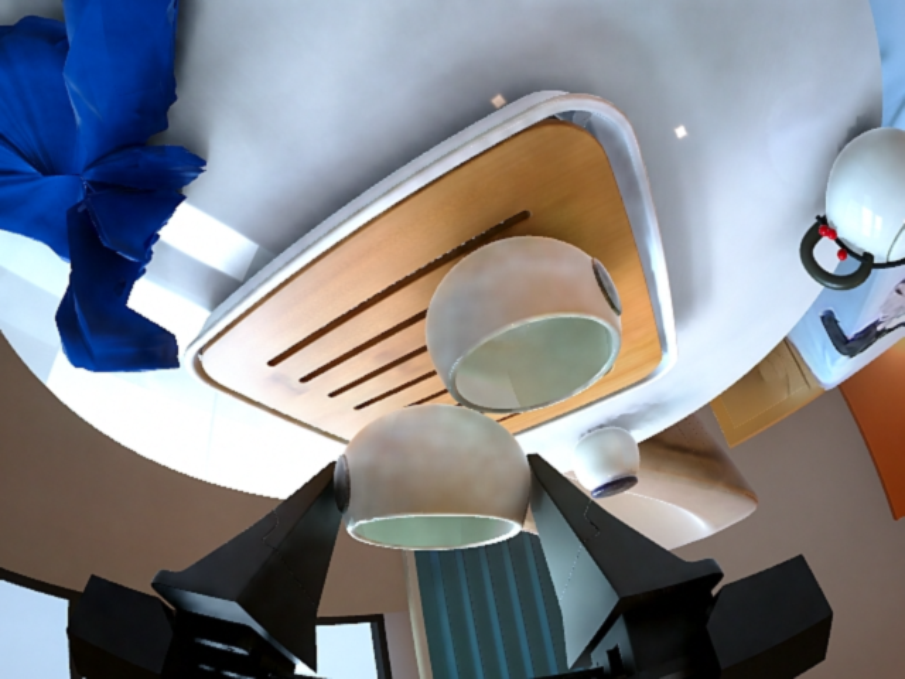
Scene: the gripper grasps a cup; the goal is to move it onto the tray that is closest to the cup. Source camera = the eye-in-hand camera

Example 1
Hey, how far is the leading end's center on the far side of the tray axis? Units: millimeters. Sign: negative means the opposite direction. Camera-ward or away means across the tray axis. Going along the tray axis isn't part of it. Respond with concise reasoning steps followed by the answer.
Leading end at [432, 428], tray at [464, 371]
Gap along the axis ≈ 40.4 mm
Pushed straight on, it lands at [420, 341]
Its miss has a component of 37.3 px toward the camera
Scale that way ≈ 1.23 px/mm
Offset = 37.3 / 1.23 = 30.3 mm
Answer: -30.3
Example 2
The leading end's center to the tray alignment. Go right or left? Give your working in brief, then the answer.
Leading end at [432, 428], tray at [464, 371]
Gap along the axis ≈ 40.4 mm
Pushed straight on, it lands at [420, 341]
Its miss has a component of 38.2 px left
Scale that way ≈ 2.21 px/mm
Offset = 38.2 / 2.21 = 17.3 mm
Answer: right
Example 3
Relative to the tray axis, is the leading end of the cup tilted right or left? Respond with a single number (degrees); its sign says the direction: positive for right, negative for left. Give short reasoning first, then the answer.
Leading end at [432, 428]
30 mm back along its center line: [434, 506]
If it were straight, that would be at [444, 506]
The difference has a component of 9.4 px left
At about 2.96 px/mm, that's 9.4 / 2.96 = 3.2 mm
Its tail end leans asin(3.2 / 30) = 6° that way, so its leading end points right
Answer: 6
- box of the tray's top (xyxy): [184, 99, 665, 467]
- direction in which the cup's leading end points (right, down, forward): [-0.04, -0.77, 0.63]
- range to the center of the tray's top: 19.8 cm
